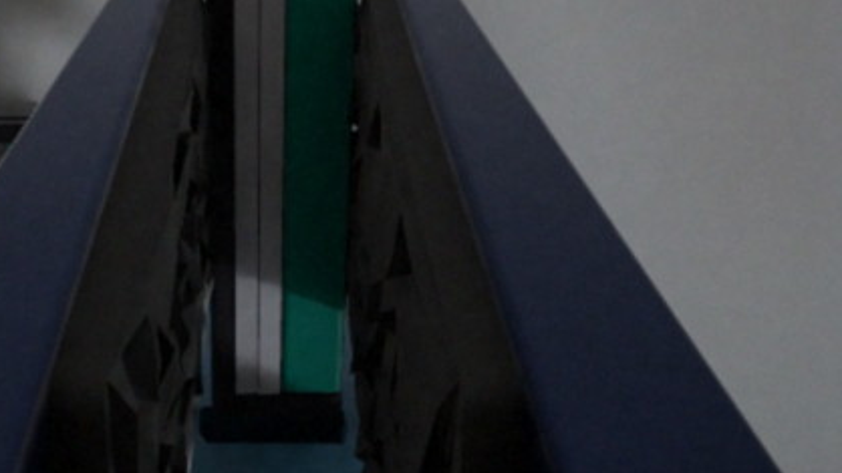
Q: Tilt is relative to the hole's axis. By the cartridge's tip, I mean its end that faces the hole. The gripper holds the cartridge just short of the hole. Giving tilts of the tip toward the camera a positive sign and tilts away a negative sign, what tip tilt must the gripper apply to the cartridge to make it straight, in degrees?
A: +2°
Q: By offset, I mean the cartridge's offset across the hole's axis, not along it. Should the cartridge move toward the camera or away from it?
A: toward
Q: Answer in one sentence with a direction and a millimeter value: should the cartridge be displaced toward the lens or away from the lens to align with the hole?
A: It should be displaced 2 mm toward the lens.
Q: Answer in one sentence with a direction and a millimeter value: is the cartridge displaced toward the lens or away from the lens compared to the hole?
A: It is displaced 2 mm away from the lens.
